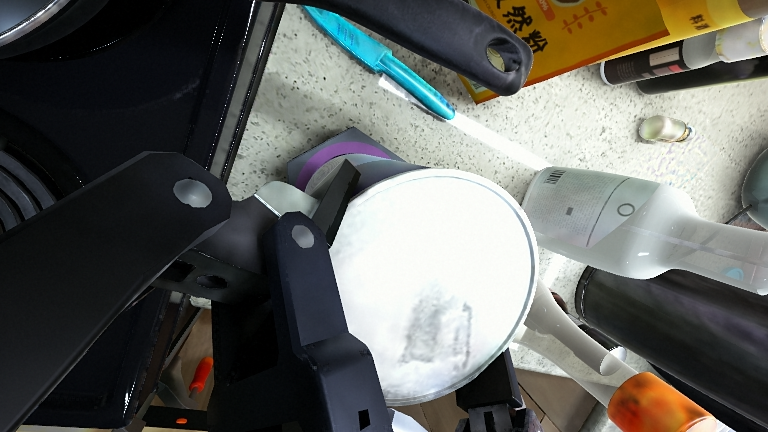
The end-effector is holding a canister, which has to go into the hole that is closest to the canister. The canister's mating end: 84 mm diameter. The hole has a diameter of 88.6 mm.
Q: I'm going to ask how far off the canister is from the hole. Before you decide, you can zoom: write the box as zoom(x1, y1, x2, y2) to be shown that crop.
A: zoom(200, 70, 500, 370)
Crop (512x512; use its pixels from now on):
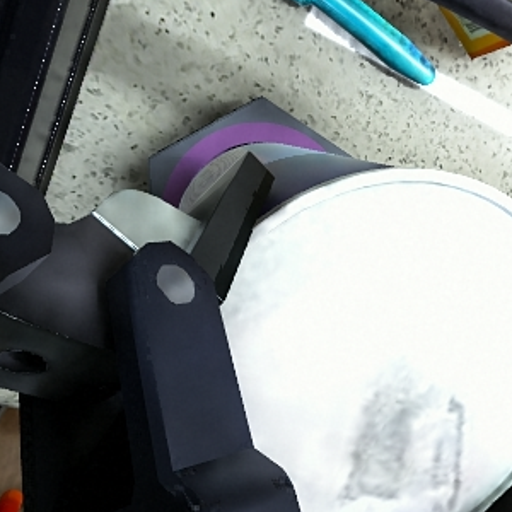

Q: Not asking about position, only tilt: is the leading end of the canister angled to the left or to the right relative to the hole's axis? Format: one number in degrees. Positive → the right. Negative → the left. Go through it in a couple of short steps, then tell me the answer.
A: Leading end at (267, 234)
50 mm back along its center line: (291, 263)
If it were straight, that would be at (289, 264)
The difference has a component of 1.3 px to the right
At about 2.67 px/mm, that's 1.3 / 2.67 = 0.5 mm
Its back end leans asin(0.5 / 50) = 1° that way, so its leading end points to the left
Answer: -1

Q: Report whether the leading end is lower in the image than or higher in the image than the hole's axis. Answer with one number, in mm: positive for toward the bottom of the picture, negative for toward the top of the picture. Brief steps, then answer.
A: Leading end at (267, 234), hole at (260, 221)
Gap along the axis ≈ 48.2 mm
Pushed straight in, it lands at (254, 215)
Its miss has a component of 6.7 px toward the top of the picture
Scale that way ≈ 1.73 px/mm
Offset = 6.7 / 1.73 = 3.9 mm
Answer: -3.9

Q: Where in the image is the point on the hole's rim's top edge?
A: (258, 142)

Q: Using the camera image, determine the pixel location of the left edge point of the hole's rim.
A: (180, 226)

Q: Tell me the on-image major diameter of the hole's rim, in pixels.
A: 155 px

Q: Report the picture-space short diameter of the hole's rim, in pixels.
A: 151 px

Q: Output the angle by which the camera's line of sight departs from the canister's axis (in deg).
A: 16°

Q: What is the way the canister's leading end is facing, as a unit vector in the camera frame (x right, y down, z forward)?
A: [-0.26, -0.25, 0.93]

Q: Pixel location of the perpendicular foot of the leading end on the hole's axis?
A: (275, 241)
